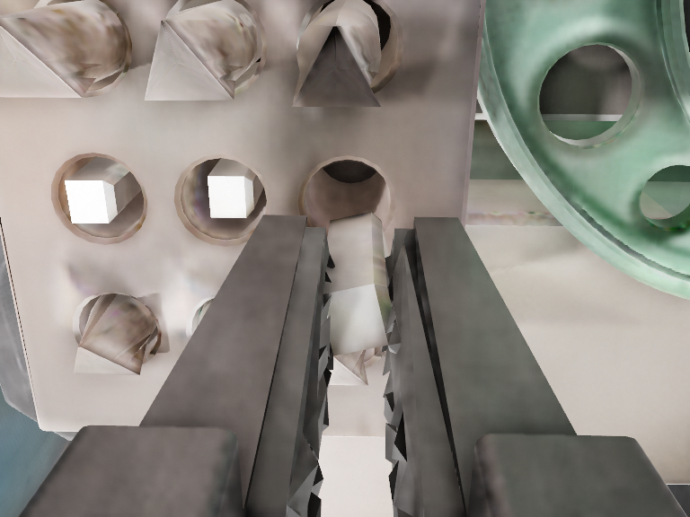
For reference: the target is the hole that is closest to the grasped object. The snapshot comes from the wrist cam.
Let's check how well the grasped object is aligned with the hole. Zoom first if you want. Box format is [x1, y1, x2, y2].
[280, 130, 570, 420]
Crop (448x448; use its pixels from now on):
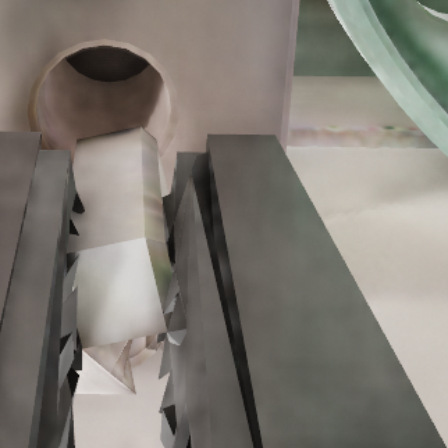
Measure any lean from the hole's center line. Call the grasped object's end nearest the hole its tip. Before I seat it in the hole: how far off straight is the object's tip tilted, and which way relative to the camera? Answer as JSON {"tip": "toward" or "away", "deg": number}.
{"tip": "away", "deg": 4.0}
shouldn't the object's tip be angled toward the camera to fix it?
yes
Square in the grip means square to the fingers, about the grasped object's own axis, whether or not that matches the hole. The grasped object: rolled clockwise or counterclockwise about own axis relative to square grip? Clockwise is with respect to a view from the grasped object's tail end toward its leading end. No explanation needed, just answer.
counterclockwise
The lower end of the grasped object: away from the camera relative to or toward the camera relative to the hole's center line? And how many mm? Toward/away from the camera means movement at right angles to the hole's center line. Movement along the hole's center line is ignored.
0 mm
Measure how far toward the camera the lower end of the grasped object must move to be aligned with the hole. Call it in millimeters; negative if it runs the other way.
0
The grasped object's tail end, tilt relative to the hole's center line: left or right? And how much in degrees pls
0.2° left
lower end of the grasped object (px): (123, 167)
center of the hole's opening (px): (103, 112)
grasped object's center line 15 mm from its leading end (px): (122, 237)
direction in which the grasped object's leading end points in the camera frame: [0.03, -0.33, 0.94]
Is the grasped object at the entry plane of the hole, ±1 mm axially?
no
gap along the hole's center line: 12 mm
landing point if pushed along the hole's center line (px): (124, 117)
